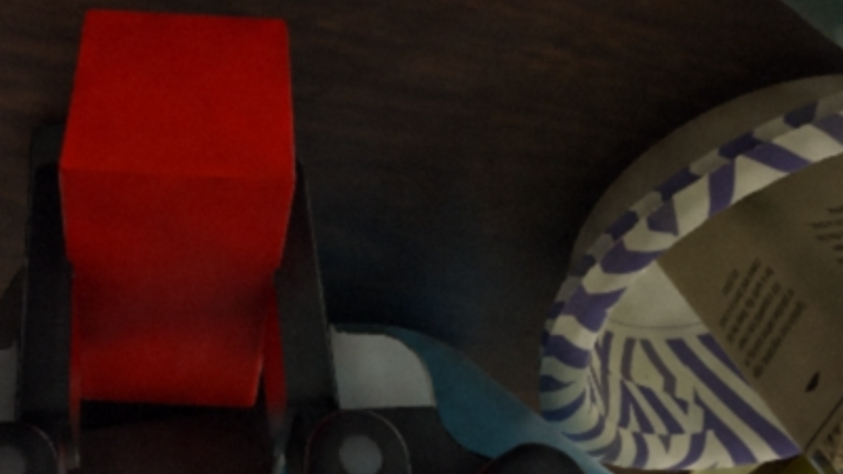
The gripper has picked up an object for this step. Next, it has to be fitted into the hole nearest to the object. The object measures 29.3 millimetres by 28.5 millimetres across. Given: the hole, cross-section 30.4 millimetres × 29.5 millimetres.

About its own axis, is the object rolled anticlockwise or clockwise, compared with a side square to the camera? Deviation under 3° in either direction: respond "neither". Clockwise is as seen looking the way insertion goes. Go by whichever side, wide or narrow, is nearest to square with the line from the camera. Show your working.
Across its leading end, its midline runs from [88, 321] to [253, 329]
Square to the camera, that would run from [88, 321] to [253, 328]
So it's rolled about 0°
Answer: neither
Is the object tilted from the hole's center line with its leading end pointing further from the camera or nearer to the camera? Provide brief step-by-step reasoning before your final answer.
Leading end at [171, 325]
50 mm back along its center line: [179, 134]
If it were straight, that would be at [183, 106]
The difference has a component of 26.2 px nearer to the camera
At about 4.81 px/mm, that's 26.2 / 4.81 = 5.4 mm
Its tail end leans asin(5.4 / 50) = 6° that way, so its leading end points further from the camera
Answer: Further
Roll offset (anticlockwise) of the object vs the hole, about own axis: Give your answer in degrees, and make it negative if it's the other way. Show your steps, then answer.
Across its leading end, its midline runs from [88, 321] to [253, 329]
Matched to the hole, that would run from [88, 337] to [251, 313]
So it's rolled about 12° clockwise
Answer: -12
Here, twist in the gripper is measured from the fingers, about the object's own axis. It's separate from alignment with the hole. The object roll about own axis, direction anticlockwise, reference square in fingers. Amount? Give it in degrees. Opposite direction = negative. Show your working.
Across its leading end, its midline runs from [88, 321] to [253, 329]
Square in the fingers, that would run from [88, 328] to [253, 322]
So it's rolled about 5° clockwise
Answer: -5
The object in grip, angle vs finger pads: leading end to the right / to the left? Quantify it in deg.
0°
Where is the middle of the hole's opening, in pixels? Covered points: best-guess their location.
[144, 342]
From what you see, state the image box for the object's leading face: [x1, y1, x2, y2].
[78, 250, 254, 410]
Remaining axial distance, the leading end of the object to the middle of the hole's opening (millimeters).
5.0 mm
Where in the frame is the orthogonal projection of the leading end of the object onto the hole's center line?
[145, 324]
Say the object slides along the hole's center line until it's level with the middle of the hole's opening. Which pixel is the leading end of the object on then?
[170, 342]
